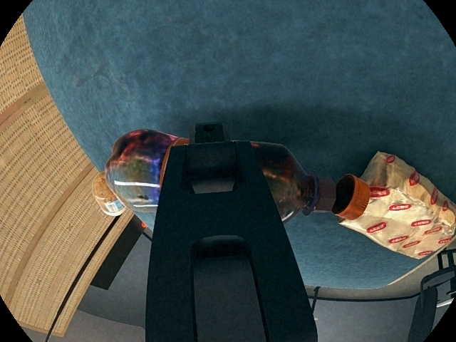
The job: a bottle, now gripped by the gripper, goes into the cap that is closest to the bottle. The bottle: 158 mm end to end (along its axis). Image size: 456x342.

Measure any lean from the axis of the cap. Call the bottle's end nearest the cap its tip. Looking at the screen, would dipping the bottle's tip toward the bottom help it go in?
Yes
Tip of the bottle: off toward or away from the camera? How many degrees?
Away, 3°
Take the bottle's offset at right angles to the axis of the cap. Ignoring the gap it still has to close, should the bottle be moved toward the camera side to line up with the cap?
Yes
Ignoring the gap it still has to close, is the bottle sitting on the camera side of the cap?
No
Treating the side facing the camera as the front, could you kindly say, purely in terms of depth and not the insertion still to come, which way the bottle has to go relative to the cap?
Toward the front
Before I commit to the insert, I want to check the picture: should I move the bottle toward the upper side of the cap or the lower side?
Move it toward the upper side in the picture.
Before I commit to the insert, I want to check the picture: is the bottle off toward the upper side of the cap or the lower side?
It's off toward the lower side in the picture.
